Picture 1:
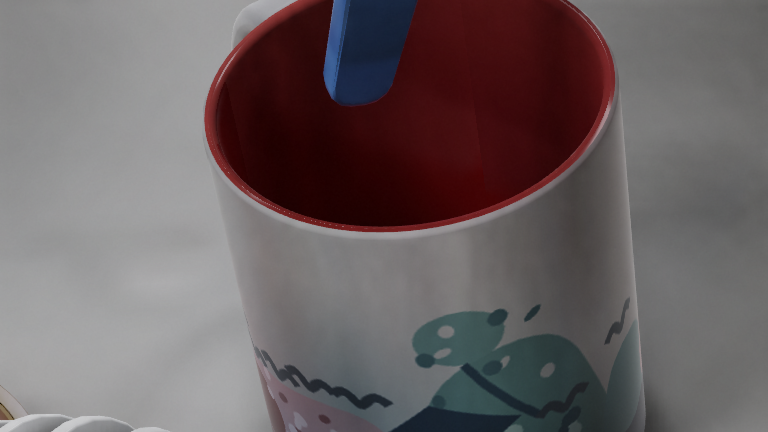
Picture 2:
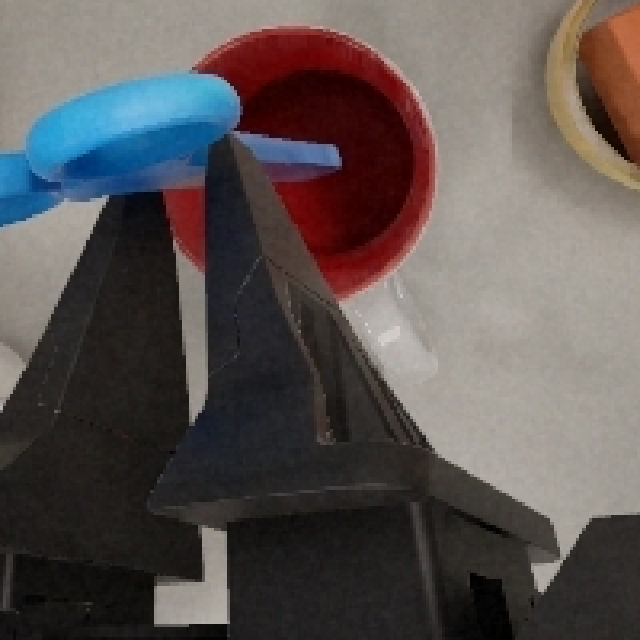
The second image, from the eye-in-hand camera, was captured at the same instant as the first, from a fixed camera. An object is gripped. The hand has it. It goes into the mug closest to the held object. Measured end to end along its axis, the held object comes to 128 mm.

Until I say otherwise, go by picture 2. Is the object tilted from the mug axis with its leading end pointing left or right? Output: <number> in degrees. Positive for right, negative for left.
17
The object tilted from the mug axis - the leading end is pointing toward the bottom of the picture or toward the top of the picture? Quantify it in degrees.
down, 1 degree
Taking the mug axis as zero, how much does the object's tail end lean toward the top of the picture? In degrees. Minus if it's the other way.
1
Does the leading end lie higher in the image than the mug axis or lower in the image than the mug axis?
higher
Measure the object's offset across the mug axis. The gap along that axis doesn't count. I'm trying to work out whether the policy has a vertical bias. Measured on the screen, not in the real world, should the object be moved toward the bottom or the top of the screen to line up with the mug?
Bottom
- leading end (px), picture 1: (353, 98)
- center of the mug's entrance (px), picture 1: (408, 92)
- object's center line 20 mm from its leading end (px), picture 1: (370, 19)
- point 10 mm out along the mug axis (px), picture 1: (402, 52)
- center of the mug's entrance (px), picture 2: (286, 166)
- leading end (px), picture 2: (324, 163)
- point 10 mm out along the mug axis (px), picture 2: (281, 167)
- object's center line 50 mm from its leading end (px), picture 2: (238, 162)
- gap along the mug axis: 0.7 mm
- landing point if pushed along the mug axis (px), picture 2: (325, 163)
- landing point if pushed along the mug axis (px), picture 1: (353, 101)
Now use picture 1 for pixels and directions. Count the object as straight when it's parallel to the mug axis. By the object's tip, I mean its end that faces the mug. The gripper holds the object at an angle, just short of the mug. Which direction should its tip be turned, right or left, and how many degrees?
Right, 17 degrees
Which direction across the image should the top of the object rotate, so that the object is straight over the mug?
Left
